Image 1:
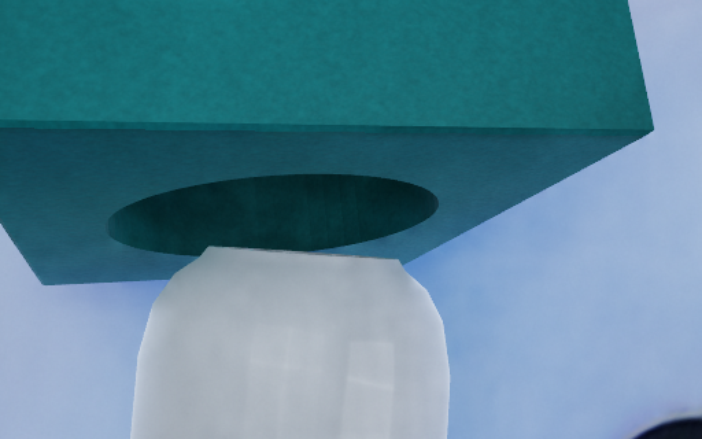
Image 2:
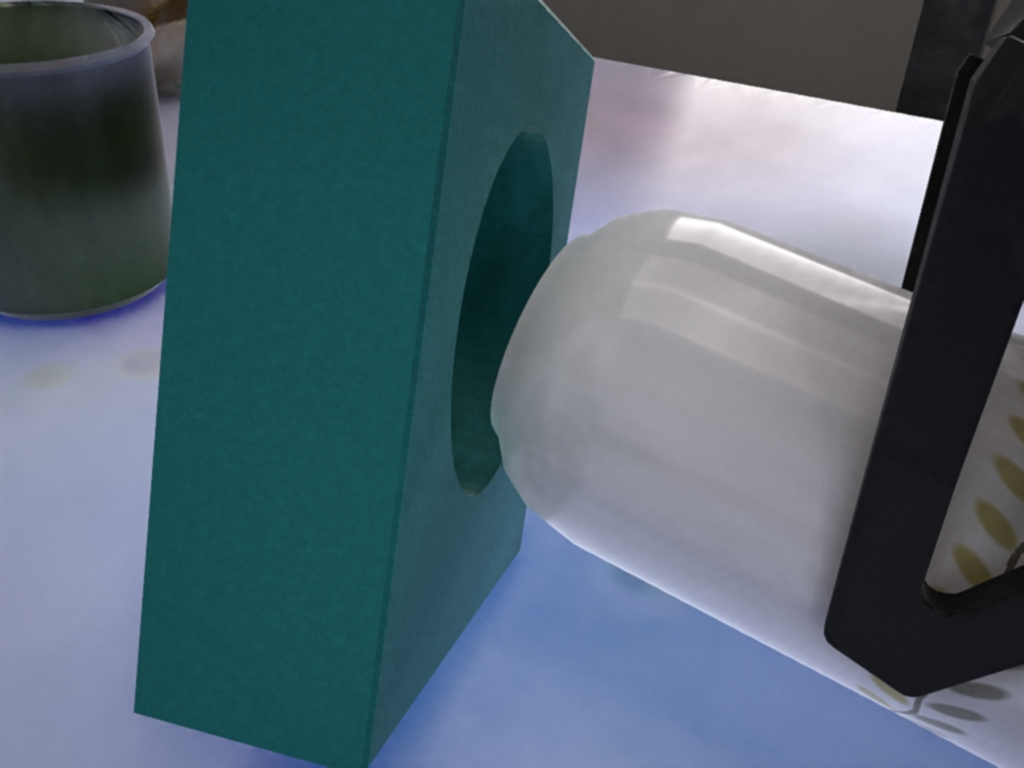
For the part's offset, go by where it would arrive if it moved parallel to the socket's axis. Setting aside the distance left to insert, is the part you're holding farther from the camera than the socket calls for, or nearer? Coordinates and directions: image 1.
Farther

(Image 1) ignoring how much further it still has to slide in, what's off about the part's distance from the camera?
it's too far

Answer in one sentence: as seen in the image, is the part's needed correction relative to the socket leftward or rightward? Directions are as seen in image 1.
Its needed correction is leftward.

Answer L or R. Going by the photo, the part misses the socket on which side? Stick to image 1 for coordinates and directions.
R

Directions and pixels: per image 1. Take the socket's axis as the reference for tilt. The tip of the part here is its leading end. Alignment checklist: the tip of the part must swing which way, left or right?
left

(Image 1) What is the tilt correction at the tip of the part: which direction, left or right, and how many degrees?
Left, 9°

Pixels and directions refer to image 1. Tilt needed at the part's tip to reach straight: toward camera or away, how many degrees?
Away, 12°
